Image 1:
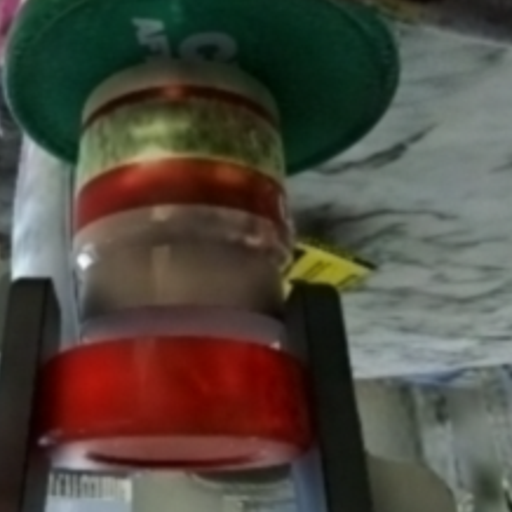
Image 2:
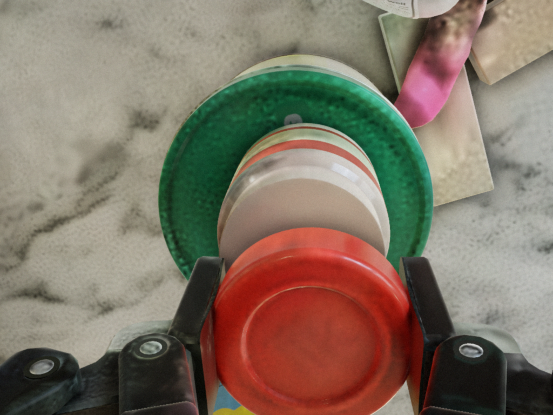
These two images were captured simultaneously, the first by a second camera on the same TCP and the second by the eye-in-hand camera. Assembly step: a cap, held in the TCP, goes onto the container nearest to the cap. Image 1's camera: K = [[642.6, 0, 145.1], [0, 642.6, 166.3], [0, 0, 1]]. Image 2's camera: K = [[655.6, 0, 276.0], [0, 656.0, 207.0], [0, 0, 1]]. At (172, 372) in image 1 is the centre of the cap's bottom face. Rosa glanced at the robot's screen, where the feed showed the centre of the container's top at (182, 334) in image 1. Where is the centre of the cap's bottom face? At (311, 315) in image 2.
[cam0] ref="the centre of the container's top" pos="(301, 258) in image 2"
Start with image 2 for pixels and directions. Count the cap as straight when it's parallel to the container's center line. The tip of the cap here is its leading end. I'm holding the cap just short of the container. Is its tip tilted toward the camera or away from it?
Toward the camera.

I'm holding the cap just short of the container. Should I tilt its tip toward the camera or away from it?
Away from the camera.

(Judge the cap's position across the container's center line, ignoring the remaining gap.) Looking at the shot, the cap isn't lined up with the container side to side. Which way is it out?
Right

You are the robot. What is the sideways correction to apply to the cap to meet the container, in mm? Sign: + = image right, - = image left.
-2.8 mm

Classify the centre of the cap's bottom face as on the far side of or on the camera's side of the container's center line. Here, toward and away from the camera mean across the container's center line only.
far side

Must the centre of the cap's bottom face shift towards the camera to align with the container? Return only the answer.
yes
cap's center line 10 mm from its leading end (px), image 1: (173, 434)
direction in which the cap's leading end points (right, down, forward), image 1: [0.01, -0.85, 0.52]
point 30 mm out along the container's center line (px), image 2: (298, 318)
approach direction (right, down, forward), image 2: [0.06, -0.31, 0.95]
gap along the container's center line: 9.0 mm
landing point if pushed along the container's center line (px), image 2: (312, 297)
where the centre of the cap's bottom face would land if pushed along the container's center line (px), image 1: (172, 320)
